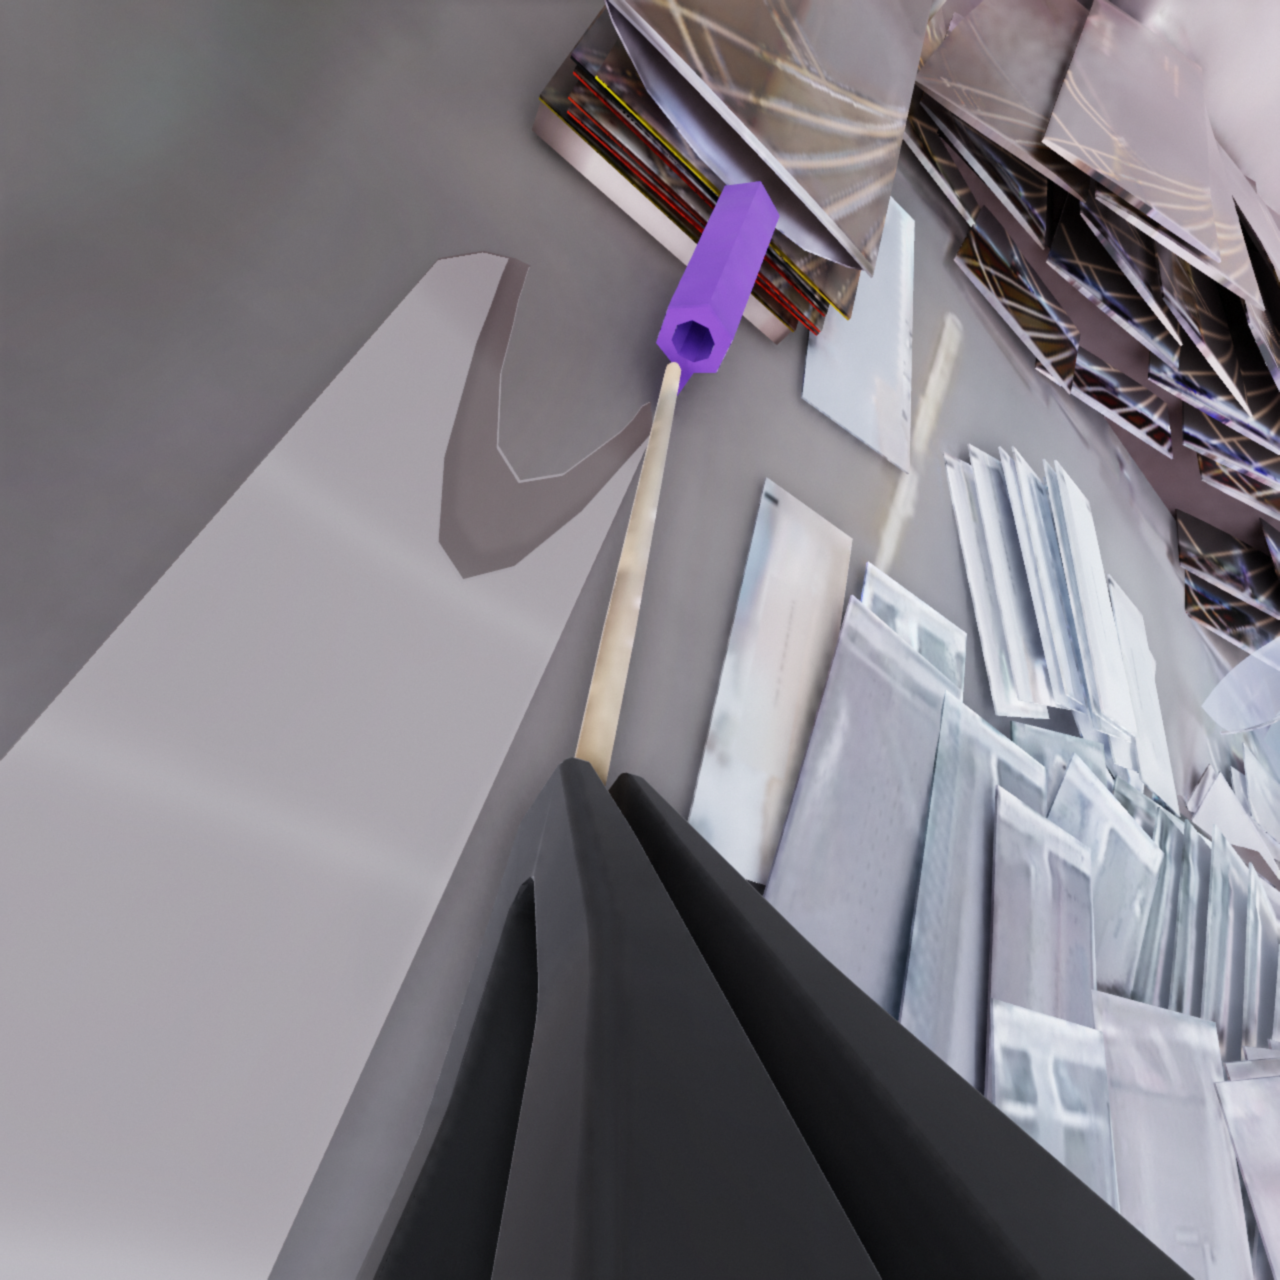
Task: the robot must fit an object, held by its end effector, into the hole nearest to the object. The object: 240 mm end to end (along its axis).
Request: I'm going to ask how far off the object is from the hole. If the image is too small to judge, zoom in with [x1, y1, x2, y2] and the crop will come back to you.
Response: [590, 260, 760, 430]
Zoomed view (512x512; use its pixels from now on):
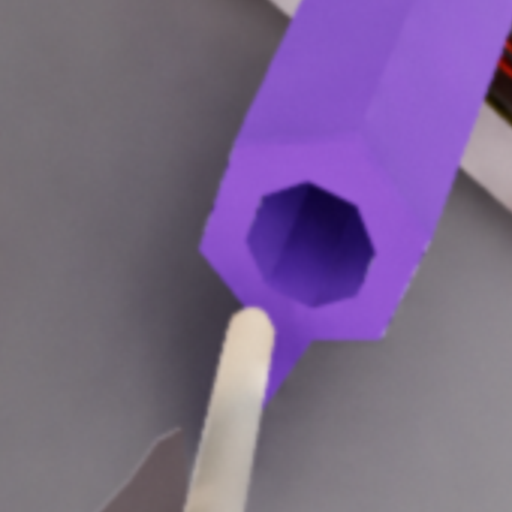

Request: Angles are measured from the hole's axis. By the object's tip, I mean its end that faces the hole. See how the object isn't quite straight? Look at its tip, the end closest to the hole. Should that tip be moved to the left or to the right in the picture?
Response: Right

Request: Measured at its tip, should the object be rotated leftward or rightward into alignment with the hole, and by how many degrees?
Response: Rightward, 8°

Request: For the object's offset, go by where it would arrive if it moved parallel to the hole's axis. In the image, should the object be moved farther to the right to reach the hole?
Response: Yes

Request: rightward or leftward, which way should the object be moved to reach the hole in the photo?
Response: rightward

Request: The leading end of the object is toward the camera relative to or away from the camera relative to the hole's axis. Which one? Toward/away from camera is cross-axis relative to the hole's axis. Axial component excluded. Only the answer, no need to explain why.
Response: Away

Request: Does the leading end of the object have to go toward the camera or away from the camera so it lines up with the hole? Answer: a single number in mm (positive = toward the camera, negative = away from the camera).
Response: 5

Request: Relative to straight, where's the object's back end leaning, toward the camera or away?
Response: It's leaning toward the camera.

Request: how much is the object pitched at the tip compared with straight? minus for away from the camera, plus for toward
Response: -2°
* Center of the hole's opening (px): [310, 247]
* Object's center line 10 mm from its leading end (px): [231, 426]
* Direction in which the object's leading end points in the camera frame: [0.17, -0.90, 0.41]
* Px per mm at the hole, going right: 15.4
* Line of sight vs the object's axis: 39 degrees
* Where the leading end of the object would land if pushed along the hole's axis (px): [264, 294]
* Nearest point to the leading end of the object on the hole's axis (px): [298, 274]
